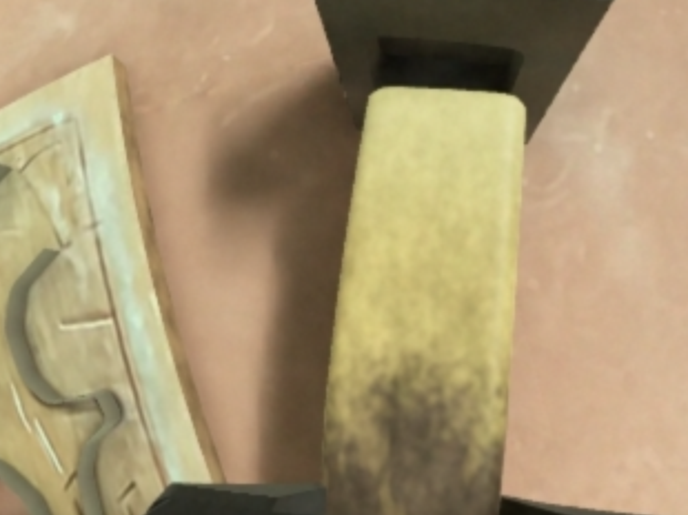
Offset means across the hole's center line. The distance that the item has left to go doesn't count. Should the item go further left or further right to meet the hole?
left

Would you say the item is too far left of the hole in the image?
No

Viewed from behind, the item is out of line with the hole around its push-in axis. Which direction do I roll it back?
Clockwise

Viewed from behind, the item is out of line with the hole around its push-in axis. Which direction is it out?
Counterclockwise

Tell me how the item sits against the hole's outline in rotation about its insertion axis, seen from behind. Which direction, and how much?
Counterclockwise, 7 degrees
